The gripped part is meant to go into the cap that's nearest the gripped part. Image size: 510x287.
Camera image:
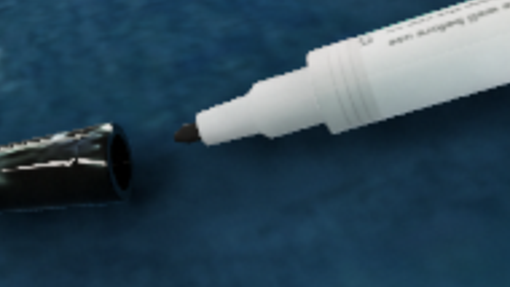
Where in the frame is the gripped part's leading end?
[174, 138]

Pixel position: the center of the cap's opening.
[121, 162]

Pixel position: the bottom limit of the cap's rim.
[125, 190]

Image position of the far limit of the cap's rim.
[129, 160]

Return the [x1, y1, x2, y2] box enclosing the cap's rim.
[110, 134, 130, 190]

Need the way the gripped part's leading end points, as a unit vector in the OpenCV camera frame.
[-0.93, 0.28, 0.22]

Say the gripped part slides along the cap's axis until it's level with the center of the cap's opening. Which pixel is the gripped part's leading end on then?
[119, 146]

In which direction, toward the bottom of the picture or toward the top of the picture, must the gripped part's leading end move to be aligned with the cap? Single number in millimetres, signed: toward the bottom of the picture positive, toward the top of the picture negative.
3

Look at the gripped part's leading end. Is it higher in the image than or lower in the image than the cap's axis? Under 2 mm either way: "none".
higher

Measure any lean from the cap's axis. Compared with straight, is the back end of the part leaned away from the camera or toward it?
Toward the camera

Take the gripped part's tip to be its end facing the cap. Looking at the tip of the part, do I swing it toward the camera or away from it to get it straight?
Toward

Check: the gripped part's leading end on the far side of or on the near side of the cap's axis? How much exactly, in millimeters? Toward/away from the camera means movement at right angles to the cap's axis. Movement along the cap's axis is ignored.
0 mm

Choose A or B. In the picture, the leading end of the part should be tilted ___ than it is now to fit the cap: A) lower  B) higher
B

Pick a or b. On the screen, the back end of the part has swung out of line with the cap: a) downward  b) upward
b

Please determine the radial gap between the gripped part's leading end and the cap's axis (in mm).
3 mm
